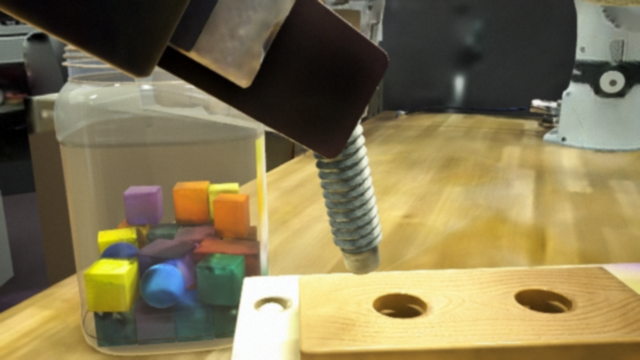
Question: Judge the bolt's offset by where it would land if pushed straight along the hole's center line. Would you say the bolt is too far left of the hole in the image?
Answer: Yes
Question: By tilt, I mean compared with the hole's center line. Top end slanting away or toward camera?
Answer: toward
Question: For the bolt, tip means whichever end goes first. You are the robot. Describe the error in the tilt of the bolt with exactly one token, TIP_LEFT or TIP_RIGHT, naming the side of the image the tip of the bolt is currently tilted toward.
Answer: TIP_RIGHT
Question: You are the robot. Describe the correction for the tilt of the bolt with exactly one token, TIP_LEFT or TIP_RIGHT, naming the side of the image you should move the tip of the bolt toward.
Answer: TIP_LEFT
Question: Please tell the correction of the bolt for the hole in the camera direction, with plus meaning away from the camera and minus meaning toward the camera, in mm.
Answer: +5 mm
